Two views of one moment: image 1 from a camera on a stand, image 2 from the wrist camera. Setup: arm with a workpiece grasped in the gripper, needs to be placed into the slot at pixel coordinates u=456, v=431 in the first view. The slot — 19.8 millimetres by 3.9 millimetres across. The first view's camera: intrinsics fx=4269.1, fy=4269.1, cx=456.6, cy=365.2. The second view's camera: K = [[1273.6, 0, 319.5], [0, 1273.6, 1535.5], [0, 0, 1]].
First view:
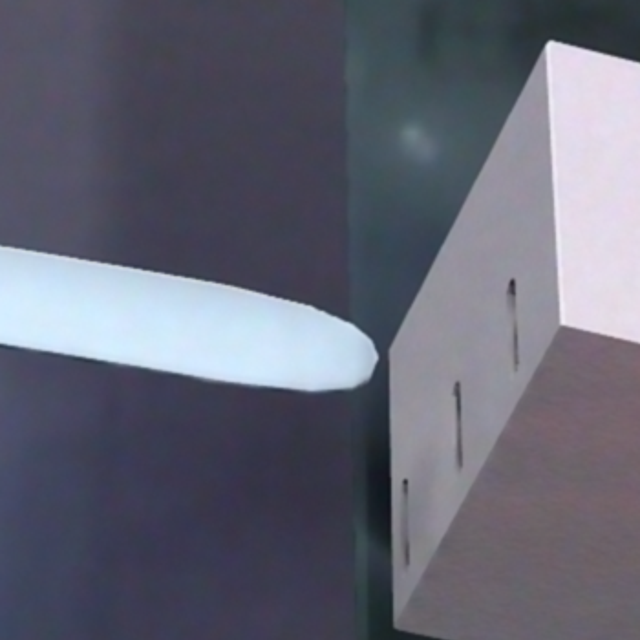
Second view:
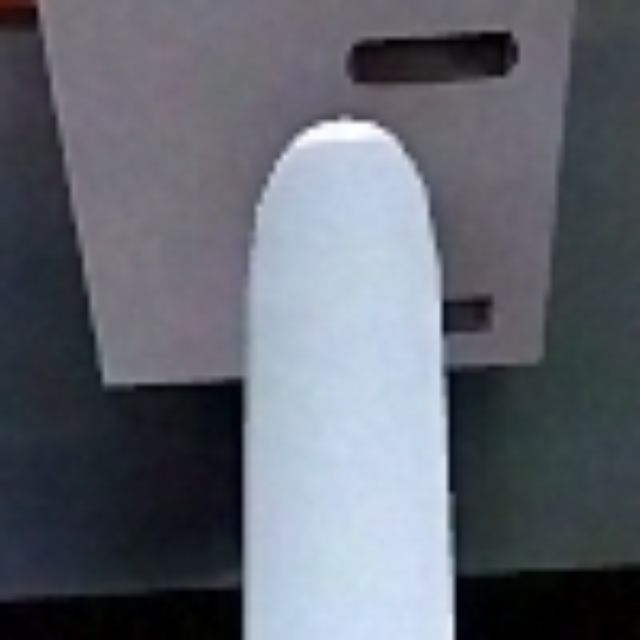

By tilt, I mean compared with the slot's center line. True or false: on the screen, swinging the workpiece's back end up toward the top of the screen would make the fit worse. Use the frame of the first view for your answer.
False
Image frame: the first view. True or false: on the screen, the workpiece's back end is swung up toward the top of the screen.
False
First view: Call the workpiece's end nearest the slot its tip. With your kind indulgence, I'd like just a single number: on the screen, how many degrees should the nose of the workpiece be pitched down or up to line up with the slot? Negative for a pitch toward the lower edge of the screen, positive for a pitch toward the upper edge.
-3°
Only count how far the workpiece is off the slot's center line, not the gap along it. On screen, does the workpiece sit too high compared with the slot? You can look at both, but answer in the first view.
Yes
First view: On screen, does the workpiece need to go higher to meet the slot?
No
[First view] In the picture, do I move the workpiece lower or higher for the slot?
Move it lower in the picture.
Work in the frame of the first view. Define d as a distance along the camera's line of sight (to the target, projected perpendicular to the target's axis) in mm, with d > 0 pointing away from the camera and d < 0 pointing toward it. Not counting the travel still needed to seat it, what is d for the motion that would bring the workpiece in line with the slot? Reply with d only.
-7
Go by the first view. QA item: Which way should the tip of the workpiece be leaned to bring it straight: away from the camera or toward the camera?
The tip should be leaned 3° away from the camera.
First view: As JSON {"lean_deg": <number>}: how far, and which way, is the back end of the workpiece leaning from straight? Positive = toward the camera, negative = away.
{"lean_deg": -3}
